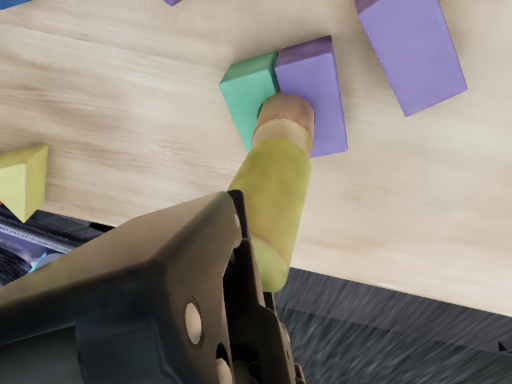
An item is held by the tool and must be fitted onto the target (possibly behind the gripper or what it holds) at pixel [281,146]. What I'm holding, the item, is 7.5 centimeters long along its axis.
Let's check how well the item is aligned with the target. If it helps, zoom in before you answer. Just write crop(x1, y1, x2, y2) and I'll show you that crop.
crop(160, 80, 400, 320)
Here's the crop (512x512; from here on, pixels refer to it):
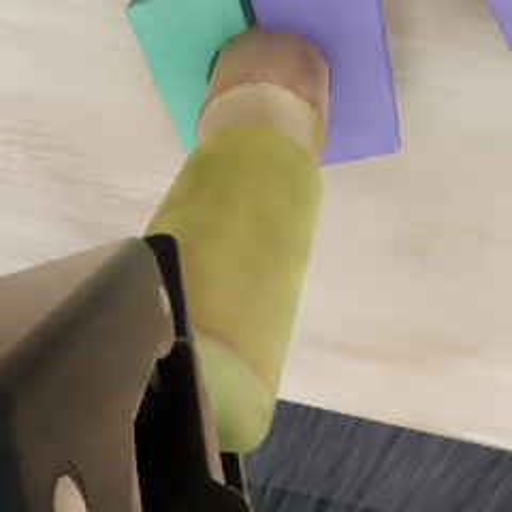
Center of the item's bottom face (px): (253, 186)
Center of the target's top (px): (258, 142)
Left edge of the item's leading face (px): (185, 169)
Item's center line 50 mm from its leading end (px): (203, 308)
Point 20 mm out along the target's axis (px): (251, 181)
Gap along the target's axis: 24.7 mm
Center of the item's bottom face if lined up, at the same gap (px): (249, 191)
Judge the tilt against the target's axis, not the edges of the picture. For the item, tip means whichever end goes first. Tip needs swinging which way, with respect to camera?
Toward the camera.
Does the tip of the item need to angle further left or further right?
Further left
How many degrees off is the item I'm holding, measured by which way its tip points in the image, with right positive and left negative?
6.6°
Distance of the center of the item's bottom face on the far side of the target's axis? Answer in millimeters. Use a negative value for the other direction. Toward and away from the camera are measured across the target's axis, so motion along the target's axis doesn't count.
-2.1
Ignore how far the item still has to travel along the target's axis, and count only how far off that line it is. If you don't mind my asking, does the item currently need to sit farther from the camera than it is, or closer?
farther
